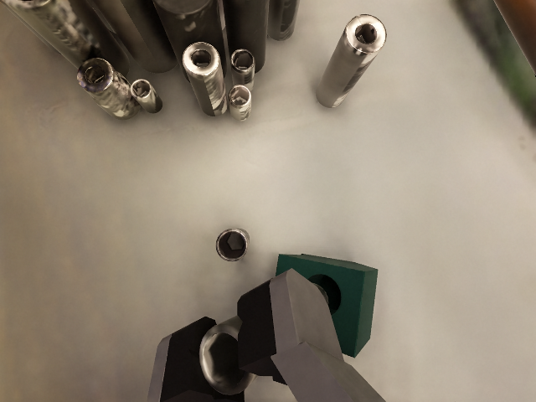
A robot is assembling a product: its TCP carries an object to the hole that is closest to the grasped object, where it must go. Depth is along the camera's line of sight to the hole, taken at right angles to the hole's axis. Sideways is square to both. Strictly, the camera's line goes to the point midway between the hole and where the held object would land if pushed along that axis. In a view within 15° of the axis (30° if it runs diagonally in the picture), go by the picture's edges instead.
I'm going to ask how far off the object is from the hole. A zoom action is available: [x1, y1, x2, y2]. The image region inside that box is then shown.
[270, 250, 380, 360]
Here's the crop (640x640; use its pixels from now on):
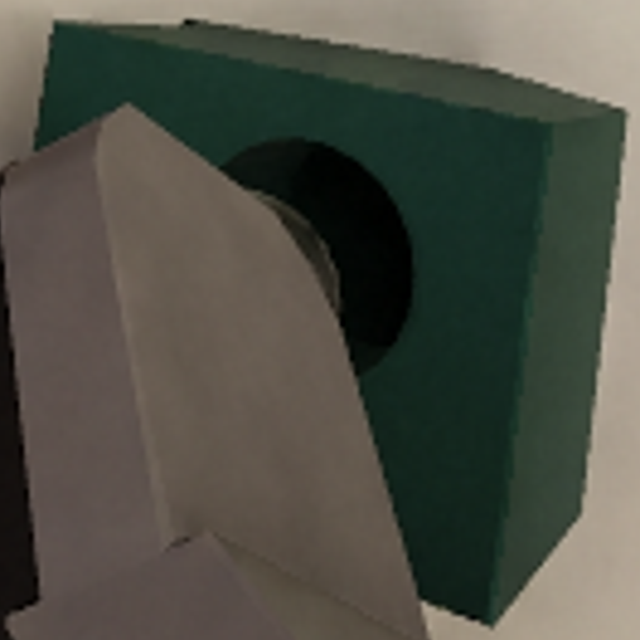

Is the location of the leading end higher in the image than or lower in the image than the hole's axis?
Lower

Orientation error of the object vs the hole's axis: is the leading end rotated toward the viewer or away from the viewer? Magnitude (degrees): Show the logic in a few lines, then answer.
Leading end at (245, 290)
10 mm back along its center line: (200, 321)
If it were straight, that would be at (192, 308)
The difference has a component of 3.3 px toward the viewer
At about 13.64 px/mm, that's 3.3 / 13.64 = 0.2 mm
Its rear end leans asin(0.2 / 10) = 1° that way, so its leading end points away from the viewer
=> Away, 1°

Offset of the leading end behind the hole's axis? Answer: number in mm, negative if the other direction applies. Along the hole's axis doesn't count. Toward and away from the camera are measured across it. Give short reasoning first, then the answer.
Leading end at (245, 290), hole at (296, 262)
Gap along the axis ≈ 1.0 mm
Pushed straight in, it lands at (250, 288)
Its miss has a component of 51.7 px away from the viewer
Scale that way ≈ 12.89 px/mm
Offset = 51.7 / 12.89 = 4.0 mm
=> +4.0

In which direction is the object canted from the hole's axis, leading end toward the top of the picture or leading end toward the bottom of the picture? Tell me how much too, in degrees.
Up, 5°
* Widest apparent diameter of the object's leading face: 217 px
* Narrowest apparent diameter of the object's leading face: 186 px
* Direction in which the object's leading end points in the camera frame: [0.44, 0.11, 0.89]
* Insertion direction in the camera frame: [0.49, 0.18, 0.85]
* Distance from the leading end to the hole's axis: 4.1 mm
